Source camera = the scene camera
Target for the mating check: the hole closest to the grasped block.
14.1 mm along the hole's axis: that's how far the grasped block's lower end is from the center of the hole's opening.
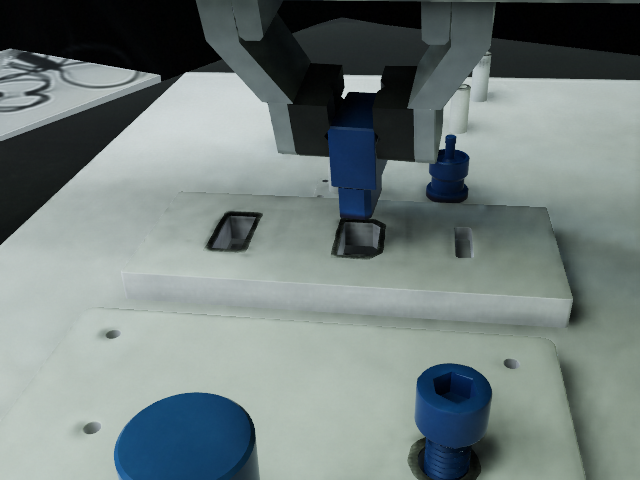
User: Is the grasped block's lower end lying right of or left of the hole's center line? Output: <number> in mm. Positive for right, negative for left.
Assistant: 0.5

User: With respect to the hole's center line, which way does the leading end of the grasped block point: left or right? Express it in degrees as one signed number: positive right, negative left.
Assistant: 2

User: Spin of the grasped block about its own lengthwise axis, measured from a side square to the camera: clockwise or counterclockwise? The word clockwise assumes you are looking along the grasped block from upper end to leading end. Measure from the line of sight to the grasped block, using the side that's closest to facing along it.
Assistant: Clockwise

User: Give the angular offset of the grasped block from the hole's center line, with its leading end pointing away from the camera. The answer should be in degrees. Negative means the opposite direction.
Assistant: 6

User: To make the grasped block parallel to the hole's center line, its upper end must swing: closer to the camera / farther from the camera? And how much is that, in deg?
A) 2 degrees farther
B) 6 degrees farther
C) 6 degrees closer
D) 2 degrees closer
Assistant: B

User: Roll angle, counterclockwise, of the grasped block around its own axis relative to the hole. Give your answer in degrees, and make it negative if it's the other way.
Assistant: -7

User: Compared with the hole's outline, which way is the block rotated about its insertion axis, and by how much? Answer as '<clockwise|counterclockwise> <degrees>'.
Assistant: clockwise 7

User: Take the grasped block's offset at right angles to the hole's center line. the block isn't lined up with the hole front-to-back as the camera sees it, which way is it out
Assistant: forward, toward the camera

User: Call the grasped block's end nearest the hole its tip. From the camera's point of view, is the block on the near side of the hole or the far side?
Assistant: The near side.

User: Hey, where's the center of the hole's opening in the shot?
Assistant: [359, 237]

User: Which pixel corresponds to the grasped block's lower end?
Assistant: [362, 202]

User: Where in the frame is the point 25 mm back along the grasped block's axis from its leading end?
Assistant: [358, 116]

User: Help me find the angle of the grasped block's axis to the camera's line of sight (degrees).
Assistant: 57 degrees

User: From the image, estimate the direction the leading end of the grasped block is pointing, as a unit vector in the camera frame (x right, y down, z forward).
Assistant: [0.07, 0.81, 0.59]

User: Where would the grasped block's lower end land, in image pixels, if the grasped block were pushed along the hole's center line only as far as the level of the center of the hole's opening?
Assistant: [361, 247]

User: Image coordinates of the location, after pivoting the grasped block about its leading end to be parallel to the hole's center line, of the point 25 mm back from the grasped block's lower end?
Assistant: [362, 112]
